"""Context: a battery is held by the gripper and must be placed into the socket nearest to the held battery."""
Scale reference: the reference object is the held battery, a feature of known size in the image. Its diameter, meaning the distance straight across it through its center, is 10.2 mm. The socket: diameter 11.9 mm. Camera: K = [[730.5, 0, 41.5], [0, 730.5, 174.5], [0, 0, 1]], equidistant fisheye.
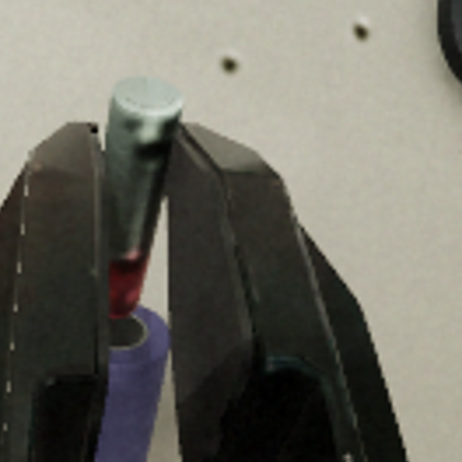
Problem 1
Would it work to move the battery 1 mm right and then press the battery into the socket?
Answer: Not yet. Swing the battery's tail end 2.5 degrees left and 17.4 degrees away from the camera, pivoting on its leading end. Then make that move, and push it straight in.
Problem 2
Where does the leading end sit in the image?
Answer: [110, 302]
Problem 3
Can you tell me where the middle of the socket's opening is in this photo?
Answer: [111, 328]
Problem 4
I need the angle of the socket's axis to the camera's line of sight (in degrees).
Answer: 56.3
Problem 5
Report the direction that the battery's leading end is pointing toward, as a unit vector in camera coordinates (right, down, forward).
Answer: [-0.06, 0.77, 0.64]
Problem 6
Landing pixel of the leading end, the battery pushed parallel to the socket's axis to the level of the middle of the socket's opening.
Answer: [106, 328]
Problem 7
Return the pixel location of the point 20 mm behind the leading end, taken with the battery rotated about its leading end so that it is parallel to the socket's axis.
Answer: [122, 199]
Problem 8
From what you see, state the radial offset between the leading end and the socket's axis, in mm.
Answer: 1
